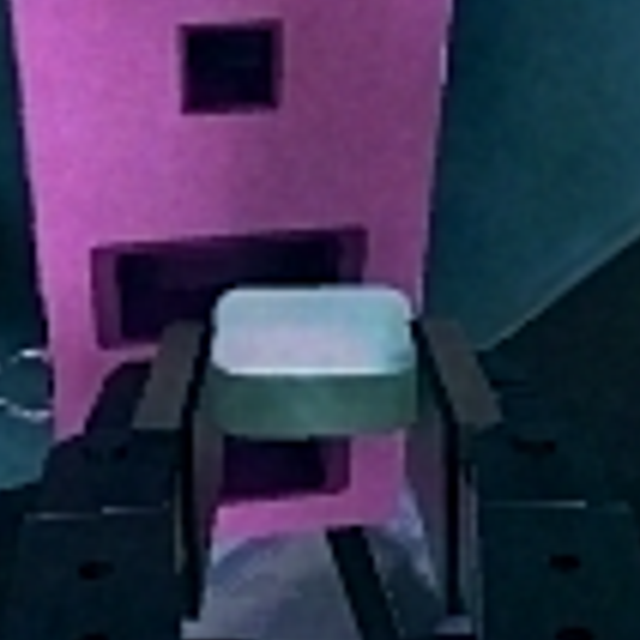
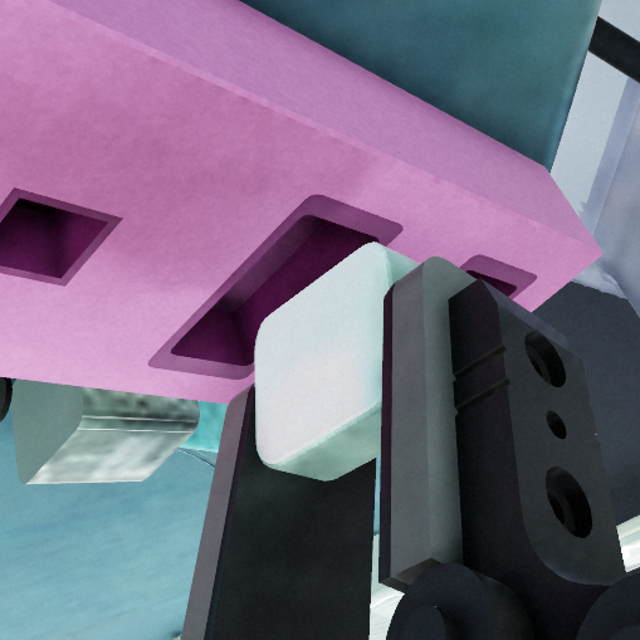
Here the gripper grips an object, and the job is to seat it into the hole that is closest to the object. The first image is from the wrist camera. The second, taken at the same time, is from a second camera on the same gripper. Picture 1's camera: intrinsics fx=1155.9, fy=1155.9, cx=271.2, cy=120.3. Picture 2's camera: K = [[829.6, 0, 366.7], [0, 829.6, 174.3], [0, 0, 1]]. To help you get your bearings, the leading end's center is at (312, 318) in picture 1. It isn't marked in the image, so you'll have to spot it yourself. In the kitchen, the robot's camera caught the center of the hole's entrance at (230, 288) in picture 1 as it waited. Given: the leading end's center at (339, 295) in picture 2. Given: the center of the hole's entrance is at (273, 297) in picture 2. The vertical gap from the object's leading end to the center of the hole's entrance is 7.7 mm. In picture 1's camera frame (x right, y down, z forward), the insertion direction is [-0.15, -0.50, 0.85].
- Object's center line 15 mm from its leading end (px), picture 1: (312, 374)
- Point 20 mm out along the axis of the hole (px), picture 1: (248, 382)
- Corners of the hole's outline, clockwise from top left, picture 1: (114, 253), (342, 236), (337, 320), (120, 339)
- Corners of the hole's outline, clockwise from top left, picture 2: (304, 212), (382, 239), (248, 367), (166, 353)
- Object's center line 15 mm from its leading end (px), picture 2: (346, 395)
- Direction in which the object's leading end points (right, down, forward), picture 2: [-0.08, -0.74, 0.67]
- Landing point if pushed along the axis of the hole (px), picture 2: (322, 252)
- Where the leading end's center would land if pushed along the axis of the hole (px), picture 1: (302, 284)
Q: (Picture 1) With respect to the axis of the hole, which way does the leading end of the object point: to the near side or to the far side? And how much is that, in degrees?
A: 13 degrees to the far side
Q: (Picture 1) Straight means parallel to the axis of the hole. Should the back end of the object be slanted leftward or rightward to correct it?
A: It should be slanted rightward.
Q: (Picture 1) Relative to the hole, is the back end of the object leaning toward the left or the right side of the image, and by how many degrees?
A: Toward the left side, 8 degrees
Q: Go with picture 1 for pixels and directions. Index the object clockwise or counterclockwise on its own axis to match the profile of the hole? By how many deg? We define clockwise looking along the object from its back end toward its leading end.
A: 2 degrees clockwise
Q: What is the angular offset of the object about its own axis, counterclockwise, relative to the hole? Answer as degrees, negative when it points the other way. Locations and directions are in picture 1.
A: 2
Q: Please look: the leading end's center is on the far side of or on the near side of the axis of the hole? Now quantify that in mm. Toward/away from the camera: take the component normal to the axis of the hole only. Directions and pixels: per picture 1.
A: 2.6 mm to the far side
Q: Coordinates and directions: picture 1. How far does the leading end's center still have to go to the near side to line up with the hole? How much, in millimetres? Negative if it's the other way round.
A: 2.6
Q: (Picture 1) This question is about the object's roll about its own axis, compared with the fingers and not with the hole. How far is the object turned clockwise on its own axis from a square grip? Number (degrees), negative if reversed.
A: 0
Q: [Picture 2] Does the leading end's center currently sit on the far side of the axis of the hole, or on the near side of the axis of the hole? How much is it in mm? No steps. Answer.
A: 6.3 mm to the near side
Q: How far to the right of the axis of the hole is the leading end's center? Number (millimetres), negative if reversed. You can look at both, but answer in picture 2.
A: 8.7
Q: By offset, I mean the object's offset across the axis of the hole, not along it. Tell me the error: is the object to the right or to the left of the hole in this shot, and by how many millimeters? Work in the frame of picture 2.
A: To the right, 8.7 millimeters
